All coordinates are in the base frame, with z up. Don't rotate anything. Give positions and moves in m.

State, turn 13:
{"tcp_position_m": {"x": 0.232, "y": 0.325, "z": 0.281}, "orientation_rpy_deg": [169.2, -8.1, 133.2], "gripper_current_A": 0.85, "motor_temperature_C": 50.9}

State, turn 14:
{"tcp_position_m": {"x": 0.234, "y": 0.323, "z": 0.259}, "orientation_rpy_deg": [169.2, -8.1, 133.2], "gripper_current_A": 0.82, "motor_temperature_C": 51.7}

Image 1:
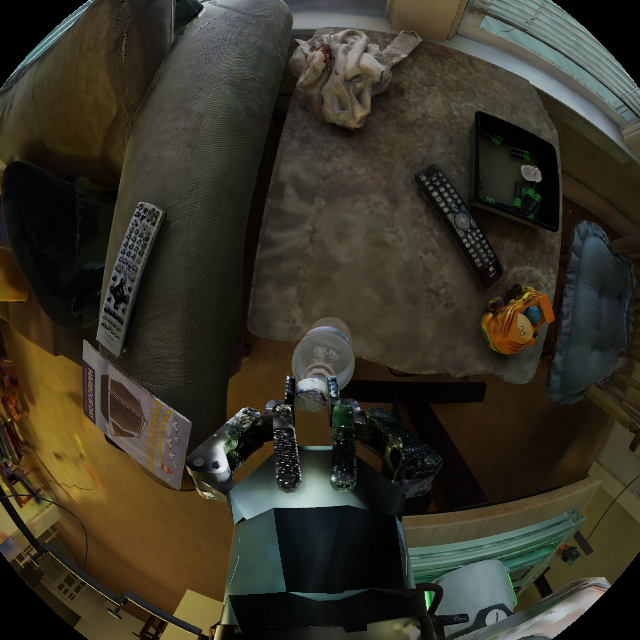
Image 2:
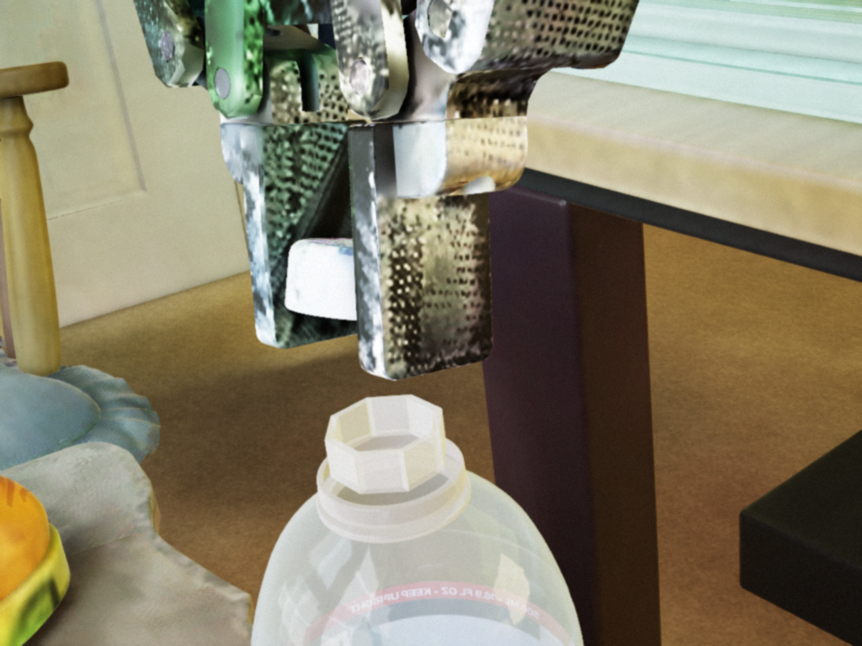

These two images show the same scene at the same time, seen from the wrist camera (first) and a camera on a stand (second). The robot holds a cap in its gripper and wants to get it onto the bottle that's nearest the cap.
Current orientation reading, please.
[169.2, -8.1, 133.2]
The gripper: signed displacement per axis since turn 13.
{"x": 0.002, "y": -0.002, "z": -0.022}
